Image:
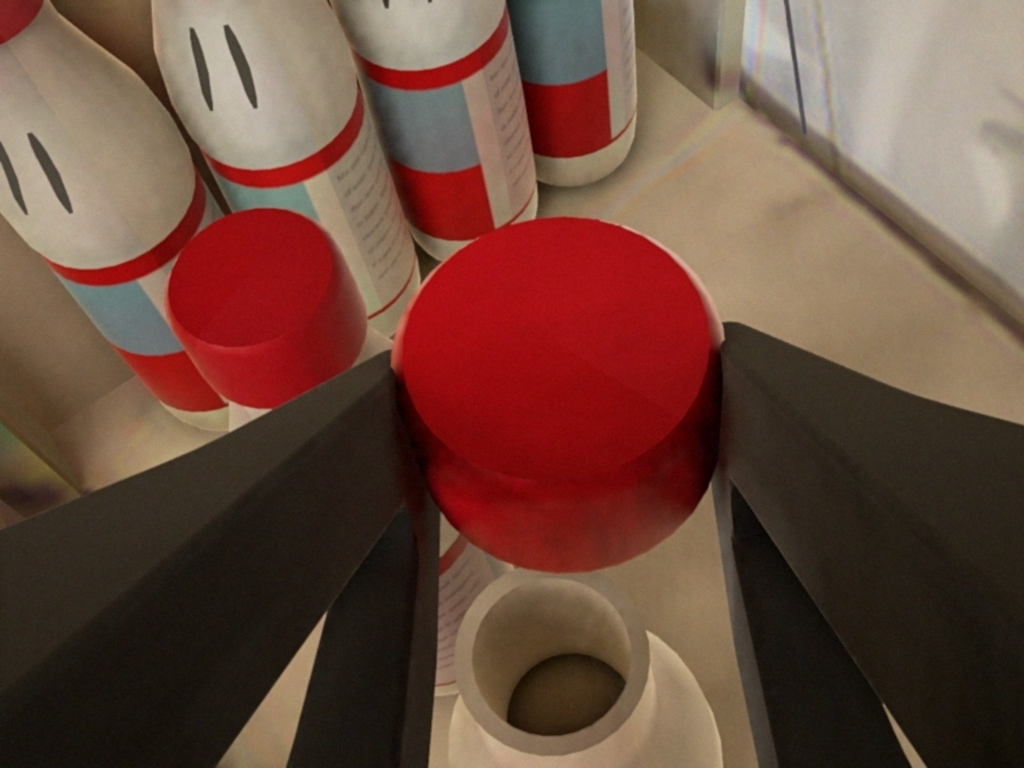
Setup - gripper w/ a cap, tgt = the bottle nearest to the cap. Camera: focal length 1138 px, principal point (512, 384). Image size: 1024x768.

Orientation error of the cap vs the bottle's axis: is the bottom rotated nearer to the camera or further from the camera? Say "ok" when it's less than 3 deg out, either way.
ok
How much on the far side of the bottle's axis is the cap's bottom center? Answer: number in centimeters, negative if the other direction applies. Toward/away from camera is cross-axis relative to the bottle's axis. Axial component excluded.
0.73
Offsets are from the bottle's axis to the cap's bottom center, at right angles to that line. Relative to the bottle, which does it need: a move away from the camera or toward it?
toward
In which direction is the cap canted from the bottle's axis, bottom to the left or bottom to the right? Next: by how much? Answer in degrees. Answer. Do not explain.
1 deg left
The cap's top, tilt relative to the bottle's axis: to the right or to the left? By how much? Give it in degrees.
1 deg right
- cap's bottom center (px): (567, 430)
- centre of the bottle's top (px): (551, 654)
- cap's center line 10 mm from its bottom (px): (558, 370)
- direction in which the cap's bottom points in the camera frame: [0.11, 0.49, 0.87]
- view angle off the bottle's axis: 16 deg
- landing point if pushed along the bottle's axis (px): (593, 577)
